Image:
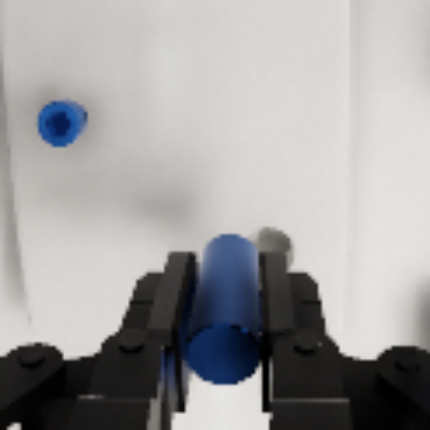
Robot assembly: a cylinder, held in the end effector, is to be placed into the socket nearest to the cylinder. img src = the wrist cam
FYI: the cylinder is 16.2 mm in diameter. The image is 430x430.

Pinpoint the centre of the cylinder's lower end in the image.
[230, 259]
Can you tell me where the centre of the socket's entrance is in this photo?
[267, 253]
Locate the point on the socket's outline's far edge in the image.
[266, 278]
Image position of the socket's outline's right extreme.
[294, 253]
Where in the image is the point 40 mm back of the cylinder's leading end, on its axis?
[224, 333]
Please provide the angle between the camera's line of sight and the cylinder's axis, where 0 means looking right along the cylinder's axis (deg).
25°
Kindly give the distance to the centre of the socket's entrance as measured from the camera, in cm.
19.3 cm
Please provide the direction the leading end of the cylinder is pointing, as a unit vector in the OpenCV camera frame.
[0.02, -0.30, 0.95]
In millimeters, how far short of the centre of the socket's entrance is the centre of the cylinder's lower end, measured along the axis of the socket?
Hard to tell from this far: roughly 12 to 33 mm. A closer look would help.
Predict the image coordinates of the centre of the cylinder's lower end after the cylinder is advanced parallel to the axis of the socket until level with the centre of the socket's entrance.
[232, 237]
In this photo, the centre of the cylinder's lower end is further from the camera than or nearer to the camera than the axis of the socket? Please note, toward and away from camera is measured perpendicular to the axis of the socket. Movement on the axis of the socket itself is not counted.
Nearer
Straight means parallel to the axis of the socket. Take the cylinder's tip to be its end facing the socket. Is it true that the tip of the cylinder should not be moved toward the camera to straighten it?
Yes
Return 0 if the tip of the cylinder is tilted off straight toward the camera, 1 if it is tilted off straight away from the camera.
0
